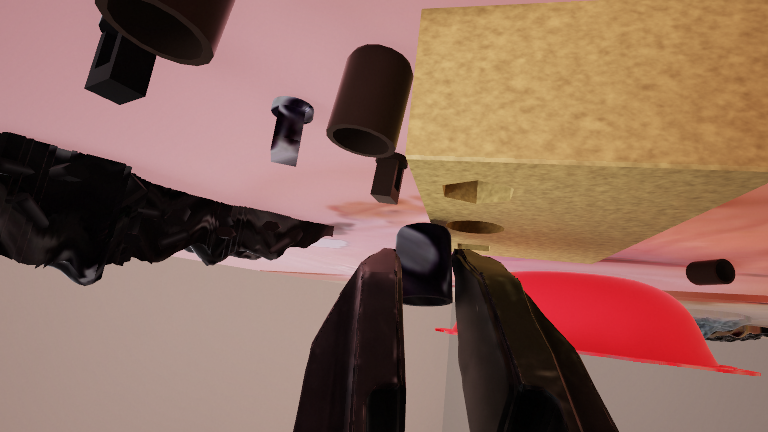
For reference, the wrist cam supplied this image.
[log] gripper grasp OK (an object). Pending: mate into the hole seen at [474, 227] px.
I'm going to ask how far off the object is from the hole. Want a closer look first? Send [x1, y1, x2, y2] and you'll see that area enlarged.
[330, 110, 580, 360]
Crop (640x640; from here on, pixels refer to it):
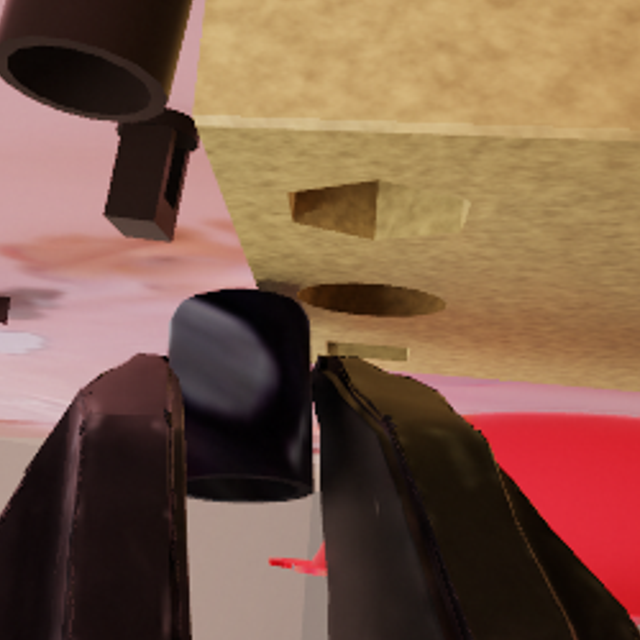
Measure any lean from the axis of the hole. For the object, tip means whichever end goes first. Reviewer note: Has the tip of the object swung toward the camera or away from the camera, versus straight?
The tip has swung 9° away from the camera.
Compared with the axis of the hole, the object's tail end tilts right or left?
Right
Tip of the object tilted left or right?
Left
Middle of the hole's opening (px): [370, 300]
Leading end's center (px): [239, 299]
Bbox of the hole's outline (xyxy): [296, 282, 446, 316]
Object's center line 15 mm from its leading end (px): [238, 439]
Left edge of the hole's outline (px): [295, 294]
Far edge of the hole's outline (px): [364, 315]
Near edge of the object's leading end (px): [236, 274]
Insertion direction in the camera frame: [0.12, -0.97, 0.23]
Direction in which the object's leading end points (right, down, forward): [0.04, -0.92, 0.38]
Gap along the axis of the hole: 1.3 mm
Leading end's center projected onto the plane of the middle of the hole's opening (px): [240, 287]
